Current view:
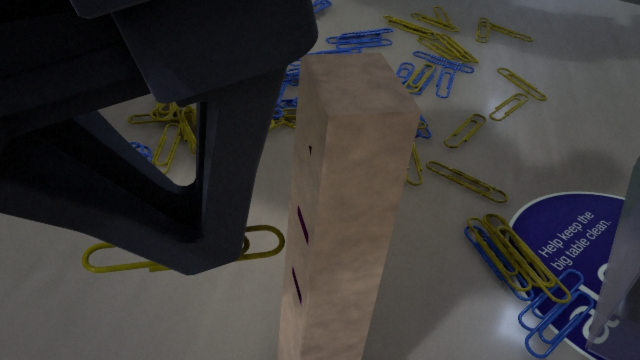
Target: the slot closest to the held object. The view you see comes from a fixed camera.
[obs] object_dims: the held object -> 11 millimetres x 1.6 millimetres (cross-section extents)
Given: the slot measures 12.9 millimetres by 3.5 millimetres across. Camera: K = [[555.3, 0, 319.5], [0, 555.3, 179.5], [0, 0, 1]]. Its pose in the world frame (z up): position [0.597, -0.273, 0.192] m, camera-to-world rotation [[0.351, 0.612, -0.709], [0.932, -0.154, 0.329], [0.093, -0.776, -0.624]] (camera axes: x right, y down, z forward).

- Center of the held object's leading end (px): (284, 238)
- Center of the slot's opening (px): (302, 224)
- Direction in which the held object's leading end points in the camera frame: [0.96, -0.09, 0.26]
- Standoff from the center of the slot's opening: 0.0049 m
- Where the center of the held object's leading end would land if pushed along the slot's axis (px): (302, 236)
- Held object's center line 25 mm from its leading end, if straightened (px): (188, 248)
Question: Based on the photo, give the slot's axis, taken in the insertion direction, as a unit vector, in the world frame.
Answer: [0.12, 0.99, 0.00]
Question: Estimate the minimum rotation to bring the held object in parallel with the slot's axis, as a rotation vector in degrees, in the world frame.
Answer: [0, 0, -1]
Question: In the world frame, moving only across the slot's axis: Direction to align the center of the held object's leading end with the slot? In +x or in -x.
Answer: -x
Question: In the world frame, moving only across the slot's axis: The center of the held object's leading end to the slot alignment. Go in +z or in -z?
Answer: +z
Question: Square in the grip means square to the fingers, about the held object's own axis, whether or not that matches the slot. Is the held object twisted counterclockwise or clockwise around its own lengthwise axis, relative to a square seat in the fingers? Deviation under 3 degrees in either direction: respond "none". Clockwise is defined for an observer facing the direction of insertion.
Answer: none
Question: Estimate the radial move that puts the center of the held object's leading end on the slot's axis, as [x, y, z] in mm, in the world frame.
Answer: [-0.7, 0.1, 3.9]
